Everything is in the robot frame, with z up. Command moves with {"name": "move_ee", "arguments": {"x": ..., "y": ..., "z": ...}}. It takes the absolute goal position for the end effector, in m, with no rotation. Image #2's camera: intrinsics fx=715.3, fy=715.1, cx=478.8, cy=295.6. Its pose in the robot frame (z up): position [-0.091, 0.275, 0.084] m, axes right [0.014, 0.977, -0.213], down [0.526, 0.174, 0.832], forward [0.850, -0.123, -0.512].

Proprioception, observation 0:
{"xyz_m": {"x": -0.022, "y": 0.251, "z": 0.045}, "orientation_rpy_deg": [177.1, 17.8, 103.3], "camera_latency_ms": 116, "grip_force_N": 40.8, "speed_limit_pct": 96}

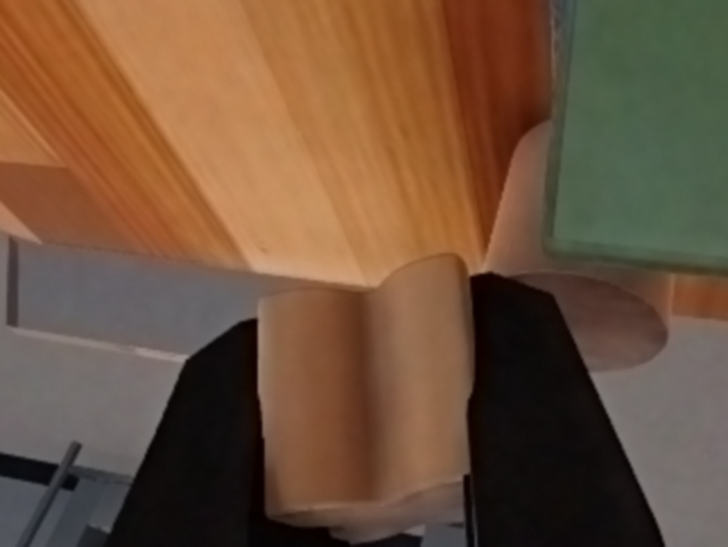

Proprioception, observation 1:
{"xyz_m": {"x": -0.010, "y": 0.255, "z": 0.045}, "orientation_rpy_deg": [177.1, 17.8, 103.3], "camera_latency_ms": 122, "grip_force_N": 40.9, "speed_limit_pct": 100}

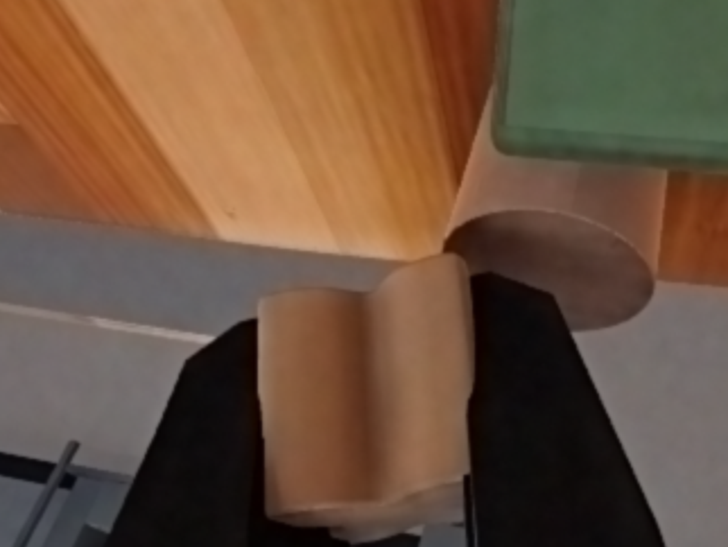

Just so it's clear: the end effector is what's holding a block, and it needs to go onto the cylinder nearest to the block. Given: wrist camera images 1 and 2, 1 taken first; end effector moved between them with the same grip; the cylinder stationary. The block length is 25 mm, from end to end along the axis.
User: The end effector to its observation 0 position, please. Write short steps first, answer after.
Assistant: Now at {"x": -0.010, "y": 0.255, "z": 0.045}
Move by {"x": -0.012, "y": -0.004, "z": 0.000}
x: -0.010 - 0.012 = -0.022
y: 0.255 - 0.004 = 0.251
z: 0.045 + 0.000 = 0.045
Answer: {"name": "move_ee", "arguments": {"x": -0.022, "y": 0.251, "z": 0.045}}

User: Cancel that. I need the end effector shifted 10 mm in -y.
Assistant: {"name": "move_ee", "arguments": {"x": -0.010, "y": 0.245, "z": 0.045}}
